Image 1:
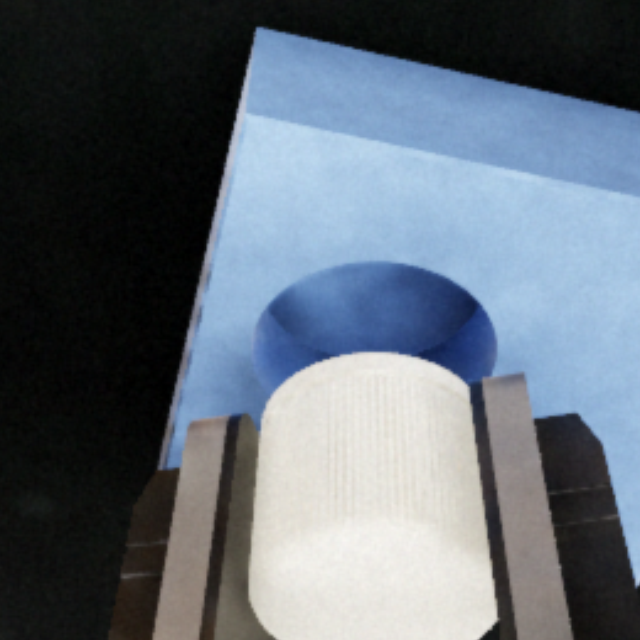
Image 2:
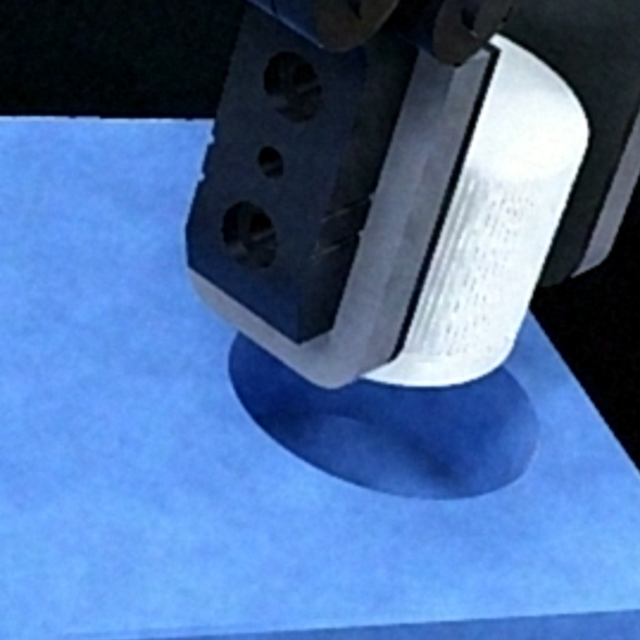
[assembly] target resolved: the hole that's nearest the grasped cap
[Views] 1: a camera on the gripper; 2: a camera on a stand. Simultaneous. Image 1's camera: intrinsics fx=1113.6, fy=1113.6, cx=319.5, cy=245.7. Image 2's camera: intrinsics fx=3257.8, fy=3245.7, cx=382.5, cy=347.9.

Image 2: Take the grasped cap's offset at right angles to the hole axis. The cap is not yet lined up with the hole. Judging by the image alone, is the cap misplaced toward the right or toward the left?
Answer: Toward the left
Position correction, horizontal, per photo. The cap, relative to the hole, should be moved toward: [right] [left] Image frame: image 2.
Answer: Right
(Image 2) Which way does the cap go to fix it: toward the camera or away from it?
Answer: Toward the camera, 4 mm.
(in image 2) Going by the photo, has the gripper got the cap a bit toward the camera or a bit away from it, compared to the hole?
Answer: A bit away from the camera, 4 mm.
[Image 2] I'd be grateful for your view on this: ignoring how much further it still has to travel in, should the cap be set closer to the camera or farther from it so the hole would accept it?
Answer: closer
